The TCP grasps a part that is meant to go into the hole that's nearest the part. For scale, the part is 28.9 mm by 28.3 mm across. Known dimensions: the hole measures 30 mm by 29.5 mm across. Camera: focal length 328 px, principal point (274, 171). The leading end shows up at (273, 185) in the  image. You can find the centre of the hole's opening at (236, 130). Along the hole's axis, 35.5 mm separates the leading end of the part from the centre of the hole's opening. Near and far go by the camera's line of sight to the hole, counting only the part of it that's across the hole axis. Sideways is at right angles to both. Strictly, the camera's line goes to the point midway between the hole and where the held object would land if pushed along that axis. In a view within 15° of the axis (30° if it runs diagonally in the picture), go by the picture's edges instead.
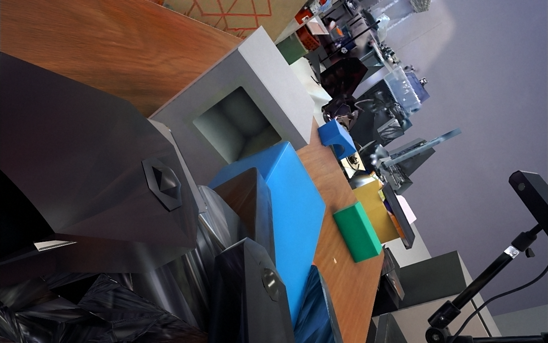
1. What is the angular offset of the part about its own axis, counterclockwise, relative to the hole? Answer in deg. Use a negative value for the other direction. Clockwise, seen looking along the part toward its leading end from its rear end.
-5.8

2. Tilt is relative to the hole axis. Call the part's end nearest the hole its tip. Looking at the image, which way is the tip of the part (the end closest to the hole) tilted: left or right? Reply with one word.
right

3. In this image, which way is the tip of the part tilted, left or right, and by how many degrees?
Right, 7.3 degrees
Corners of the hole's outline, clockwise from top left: (191, 121), (241, 85), (282, 139), (233, 168)
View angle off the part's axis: 38.3°
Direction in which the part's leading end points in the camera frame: [0.28, -0.52, 0.81]
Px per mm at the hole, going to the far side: 1.9
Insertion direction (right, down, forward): [0.15, -0.54, 0.83]
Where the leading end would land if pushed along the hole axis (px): (285, 139)
